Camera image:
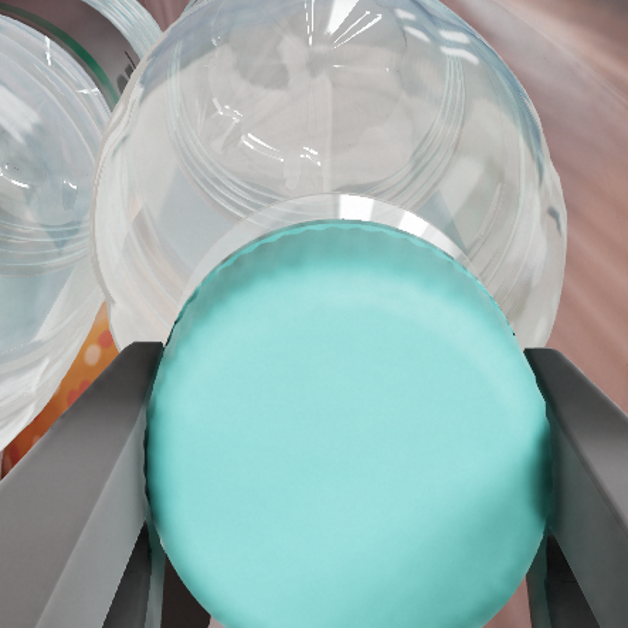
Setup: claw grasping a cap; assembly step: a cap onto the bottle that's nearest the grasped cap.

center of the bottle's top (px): (335, 357)
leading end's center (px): (341, 401)
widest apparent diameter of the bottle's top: 333 px
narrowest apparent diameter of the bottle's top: 316 px
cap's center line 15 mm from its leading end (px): (346, 468)
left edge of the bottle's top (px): (170, 368)
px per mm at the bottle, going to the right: 10.3
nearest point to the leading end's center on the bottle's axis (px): (340, 424)
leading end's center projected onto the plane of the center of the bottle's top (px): (335, 337)
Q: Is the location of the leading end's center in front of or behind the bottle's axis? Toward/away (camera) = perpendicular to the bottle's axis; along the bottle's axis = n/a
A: in front
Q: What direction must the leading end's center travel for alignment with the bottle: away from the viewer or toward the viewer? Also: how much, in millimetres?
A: away, 2.0 mm
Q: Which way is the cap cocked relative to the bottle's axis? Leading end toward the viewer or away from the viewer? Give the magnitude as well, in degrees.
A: away, 5 degrees
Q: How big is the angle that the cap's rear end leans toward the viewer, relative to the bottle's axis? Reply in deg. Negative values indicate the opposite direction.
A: 5
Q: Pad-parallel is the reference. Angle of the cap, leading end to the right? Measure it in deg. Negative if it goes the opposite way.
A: 0
